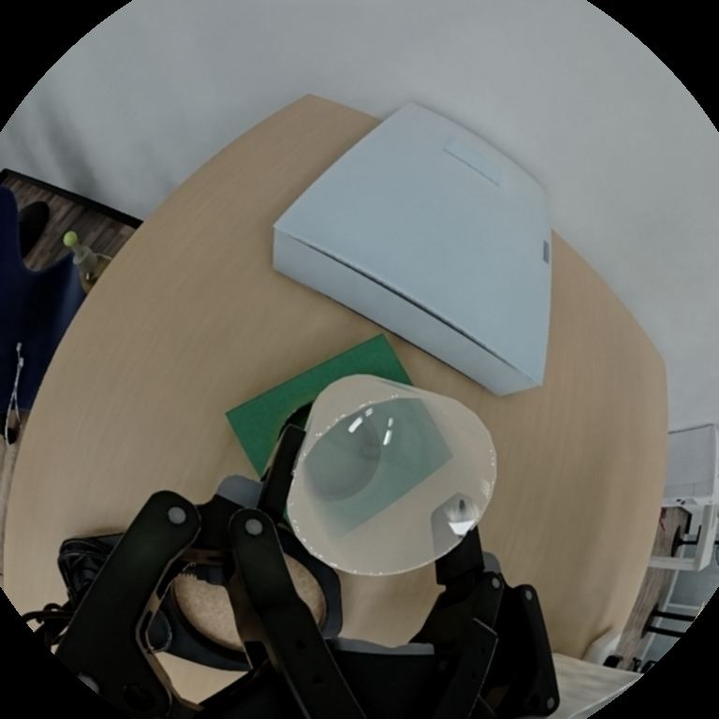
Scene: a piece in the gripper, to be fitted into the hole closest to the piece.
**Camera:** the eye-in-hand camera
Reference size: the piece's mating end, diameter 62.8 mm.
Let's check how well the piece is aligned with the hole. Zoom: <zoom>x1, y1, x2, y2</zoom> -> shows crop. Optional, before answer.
<zoom>130, 290, 420, 580</zoom>
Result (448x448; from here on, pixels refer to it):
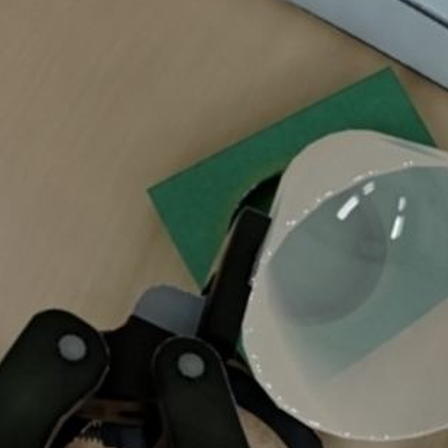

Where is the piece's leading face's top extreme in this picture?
(360, 129)

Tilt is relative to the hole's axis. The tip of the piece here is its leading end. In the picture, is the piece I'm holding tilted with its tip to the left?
No

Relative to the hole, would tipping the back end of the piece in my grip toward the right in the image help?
Yes

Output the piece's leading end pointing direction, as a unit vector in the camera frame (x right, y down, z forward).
[-0.17, -0.10, 0.98]

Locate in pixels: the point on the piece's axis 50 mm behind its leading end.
(386, 265)

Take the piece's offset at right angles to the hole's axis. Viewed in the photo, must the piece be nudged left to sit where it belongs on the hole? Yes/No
Yes

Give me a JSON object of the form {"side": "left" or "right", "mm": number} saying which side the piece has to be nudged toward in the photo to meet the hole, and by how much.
{"side": "left", "mm": 14.1}

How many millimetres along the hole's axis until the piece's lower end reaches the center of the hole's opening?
Can't tell exactly from nearly end-on: probably 4 to 23 mm. A side view would settle it.

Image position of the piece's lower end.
(355, 208)

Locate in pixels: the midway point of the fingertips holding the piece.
(382, 272)

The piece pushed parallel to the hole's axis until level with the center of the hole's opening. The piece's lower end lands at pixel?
(343, 211)

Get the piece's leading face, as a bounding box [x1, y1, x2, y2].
[274, 129, 432, 279]

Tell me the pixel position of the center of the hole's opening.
(309, 246)

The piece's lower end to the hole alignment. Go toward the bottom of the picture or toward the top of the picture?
Down

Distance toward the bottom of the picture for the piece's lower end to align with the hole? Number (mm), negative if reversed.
14.8

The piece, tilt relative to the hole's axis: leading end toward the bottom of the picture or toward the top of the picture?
Up

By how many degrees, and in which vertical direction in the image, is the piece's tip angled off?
21° up
